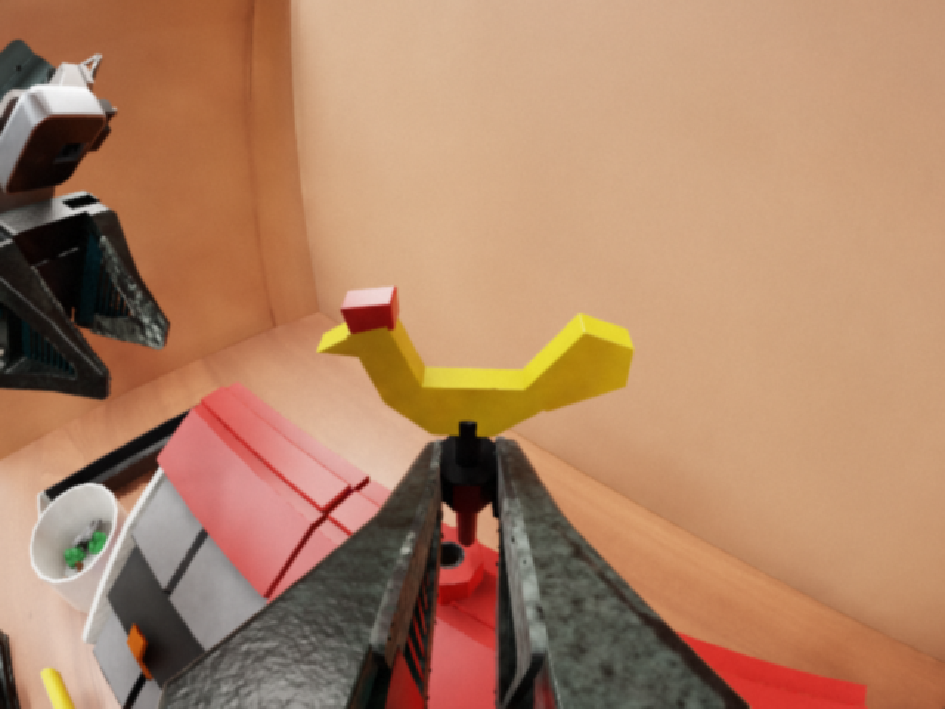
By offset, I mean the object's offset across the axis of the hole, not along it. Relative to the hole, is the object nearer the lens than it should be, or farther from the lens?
Farther
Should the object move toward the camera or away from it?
toward
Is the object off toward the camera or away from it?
away
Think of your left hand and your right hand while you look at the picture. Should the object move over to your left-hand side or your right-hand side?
It should move over to the left-hand side.
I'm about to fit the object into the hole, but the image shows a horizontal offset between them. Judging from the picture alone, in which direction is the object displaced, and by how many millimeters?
Right, 6.1 mm.
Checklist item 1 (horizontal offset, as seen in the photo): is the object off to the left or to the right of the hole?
Right
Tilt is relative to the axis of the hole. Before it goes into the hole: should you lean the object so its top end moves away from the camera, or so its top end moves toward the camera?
away
